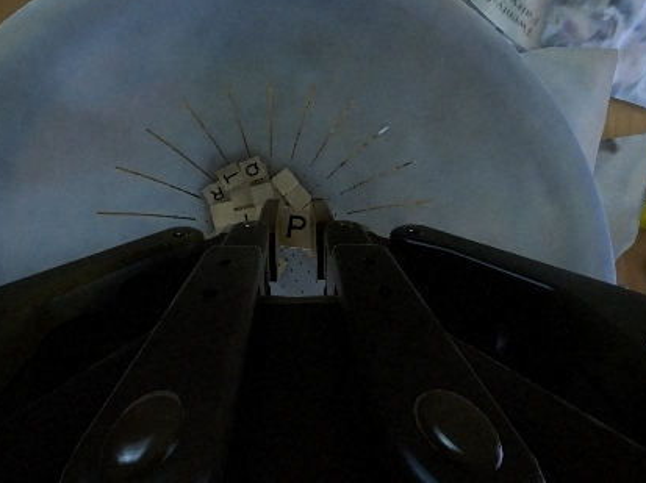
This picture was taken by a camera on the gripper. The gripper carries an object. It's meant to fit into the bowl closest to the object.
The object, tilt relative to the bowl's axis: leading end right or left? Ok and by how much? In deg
Hard to tell from this view: probably between 28 degrees left and 19 degrees right. I'd look again from closer, or from another side.

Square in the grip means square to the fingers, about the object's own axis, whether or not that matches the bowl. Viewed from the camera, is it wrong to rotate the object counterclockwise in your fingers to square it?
No

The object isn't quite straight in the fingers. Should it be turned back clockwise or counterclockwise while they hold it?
It should be turned back counterclockwise, 7 degrees.

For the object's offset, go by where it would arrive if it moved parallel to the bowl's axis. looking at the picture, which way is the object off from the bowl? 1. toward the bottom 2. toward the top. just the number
2

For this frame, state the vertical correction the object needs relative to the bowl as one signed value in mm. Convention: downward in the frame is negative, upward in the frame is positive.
-11 mm

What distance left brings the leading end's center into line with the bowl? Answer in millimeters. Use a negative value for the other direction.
10

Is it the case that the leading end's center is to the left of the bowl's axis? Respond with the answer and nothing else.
No

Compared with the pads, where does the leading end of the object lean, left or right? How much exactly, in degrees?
Can't tell exactly from this view: probably between 10 degrees left and 29 degrees right. I'd look again from closer, or from another side.

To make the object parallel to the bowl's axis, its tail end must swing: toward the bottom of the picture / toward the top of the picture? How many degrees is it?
Can't tell exactly from this view: somewhere between 14 degrees up and 32 degrees down. A closer look or another angle would help.

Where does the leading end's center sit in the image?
[297, 228]

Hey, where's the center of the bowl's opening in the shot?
[275, 242]

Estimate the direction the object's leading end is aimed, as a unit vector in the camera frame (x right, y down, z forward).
[0.02, 0.34, 0.94]

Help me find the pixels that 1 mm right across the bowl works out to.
1.6

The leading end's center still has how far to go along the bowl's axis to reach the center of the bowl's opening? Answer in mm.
Hard to tell when looking along the axis: about 27 to 44 mm. A look from the side would settle it.

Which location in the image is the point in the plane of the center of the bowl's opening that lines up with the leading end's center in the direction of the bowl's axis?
[292, 224]

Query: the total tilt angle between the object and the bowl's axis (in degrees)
16 degrees
